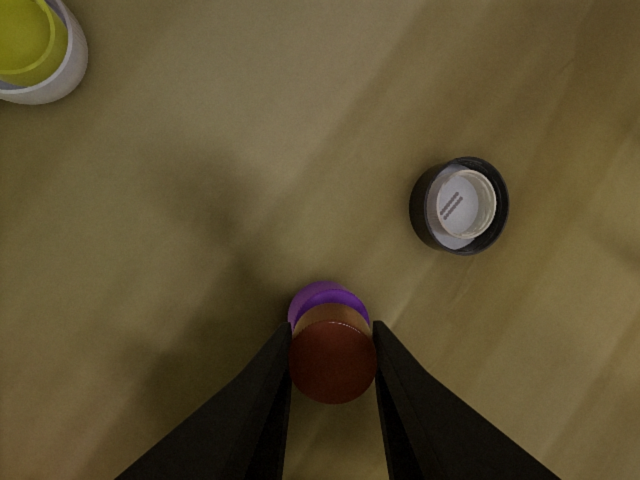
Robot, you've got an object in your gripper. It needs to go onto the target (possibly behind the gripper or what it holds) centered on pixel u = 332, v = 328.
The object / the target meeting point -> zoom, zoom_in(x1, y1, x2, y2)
zoom_in(260, 260, 410, 410)
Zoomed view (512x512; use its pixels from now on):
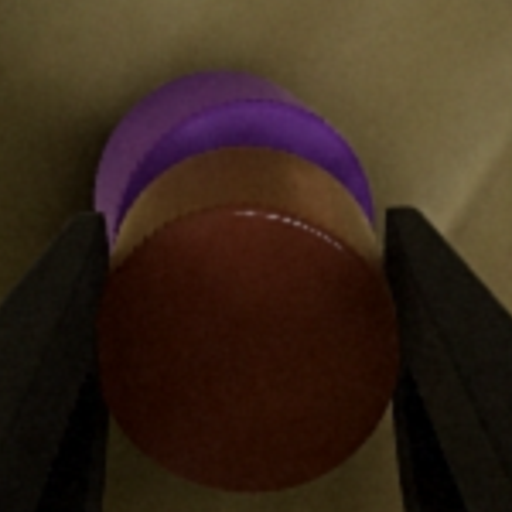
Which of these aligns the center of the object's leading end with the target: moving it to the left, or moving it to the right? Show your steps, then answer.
Leading end at (246, 274), target at (249, 234)
Gap along the axis ≈ 5.7 mm
Pushed straight on, it lands at (233, 255)
Its miss has a component of 16.0 px to the left
Scale that way ≈ 8.45 px/mm
Offset = 16.0 / 8.45 = 1.9 mm
So: Right
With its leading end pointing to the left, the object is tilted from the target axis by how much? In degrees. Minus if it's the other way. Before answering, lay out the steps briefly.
Leading end at (246, 274)
10 mm back along its center line: (245, 319)
If it were straight, that would be at (272, 313)
The difference has a component of 25.6 px to the left
At about 9.65 px/mm, that's 25.6 / 9.65 = 2.7 mm
Its tail end leans asin(2.7 / 10) = 16° that way, so its leading end points to the right
So: -16
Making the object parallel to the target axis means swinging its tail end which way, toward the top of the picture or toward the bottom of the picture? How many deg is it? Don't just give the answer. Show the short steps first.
Leading end at (246, 274)
10 mm back along its center line: (245, 319)
If it were straight, that would be at (272, 313)
The difference has a component of 4.8 px toward the bottom of the picture
At about 9.64 px/mm, that's 4.8 / 9.64 = 0.5 mm
Its tail end leans asin(0.5 / 10) = 3° that way, so its leading end points toward the top of the picture
So: 3° up
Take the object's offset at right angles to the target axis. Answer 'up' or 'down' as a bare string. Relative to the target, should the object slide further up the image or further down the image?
up
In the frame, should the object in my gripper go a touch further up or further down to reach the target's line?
up
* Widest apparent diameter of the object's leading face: 270 px
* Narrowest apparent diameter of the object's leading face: 254 px
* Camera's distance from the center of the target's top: 12.7 cm
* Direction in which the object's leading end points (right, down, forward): [0.04, -0.13, 0.99]
